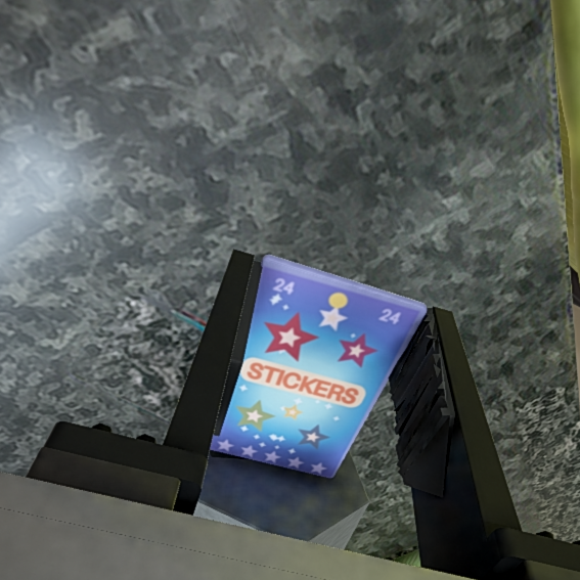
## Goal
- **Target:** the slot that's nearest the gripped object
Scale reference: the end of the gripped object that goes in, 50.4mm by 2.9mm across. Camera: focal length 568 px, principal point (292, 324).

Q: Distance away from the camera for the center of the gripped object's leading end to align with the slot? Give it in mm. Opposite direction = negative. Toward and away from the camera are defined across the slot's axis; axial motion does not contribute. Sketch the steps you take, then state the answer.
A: Leading end at (270, 462), slot at (274, 457)
Gap along the axis ≈ 1.6 mm
Pushed straight in, it lands at (269, 465)
Its miss has a component of 9.9 px towards the camera
Scale that way ≈ 1.83 px/mm
Offset = 9.9 / 1.83 = 5.4 mm
Answer: 5.4
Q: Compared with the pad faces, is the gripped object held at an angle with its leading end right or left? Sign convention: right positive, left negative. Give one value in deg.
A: 0
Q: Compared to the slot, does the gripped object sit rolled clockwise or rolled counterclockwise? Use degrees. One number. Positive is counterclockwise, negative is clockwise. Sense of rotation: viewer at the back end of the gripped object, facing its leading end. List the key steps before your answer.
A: Across its leading end, its midline runs from (210, 448) to (329, 477)
Matched to the slot, that would run from (209, 461) to (327, 464)
So it's rolled about 15° clockwise
Answer: -15
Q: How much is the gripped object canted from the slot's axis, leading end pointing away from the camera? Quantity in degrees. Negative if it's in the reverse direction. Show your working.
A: Leading end at (270, 462)
50 mm back along its center line: (310, 367)
If it were straight, that would be at (311, 359)
The difference has a component of 7.6 px towards the camera
At about 1.64 px/mm, that's 7.6 / 1.64 = 4.6 mm
Its back end leans asin(4.6 / 50) = 5° that way, so its leading end points away from the camera
Answer: 5
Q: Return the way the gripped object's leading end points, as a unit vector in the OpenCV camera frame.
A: [-0.28, 0.77, 0.58]
